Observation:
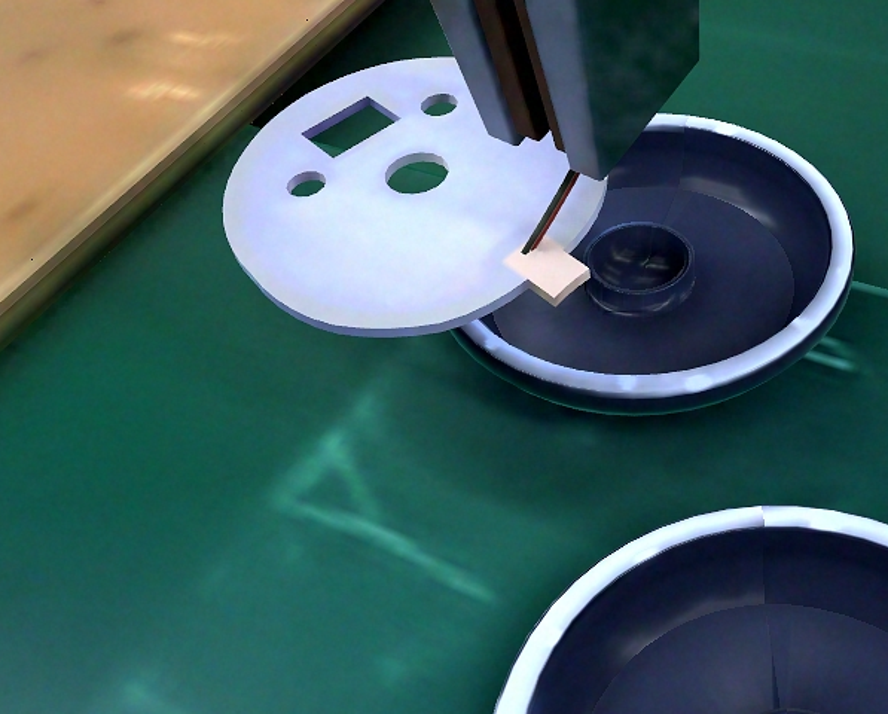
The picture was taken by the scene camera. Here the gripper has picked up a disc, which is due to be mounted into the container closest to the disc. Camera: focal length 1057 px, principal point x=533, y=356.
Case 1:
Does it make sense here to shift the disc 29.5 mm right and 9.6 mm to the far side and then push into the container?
Yes. It's already straight, so go ahead.
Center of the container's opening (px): x=637, y=235
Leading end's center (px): x=429, y=186
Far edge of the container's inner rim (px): x=613, y=126
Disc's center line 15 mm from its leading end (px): x=410, y=95
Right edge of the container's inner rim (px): x=824, y=211
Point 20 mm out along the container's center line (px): x=633, y=131
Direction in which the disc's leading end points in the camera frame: [0.09, 0.65, 0.75]
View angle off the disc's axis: 51°
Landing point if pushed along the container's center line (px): x=455, y=301
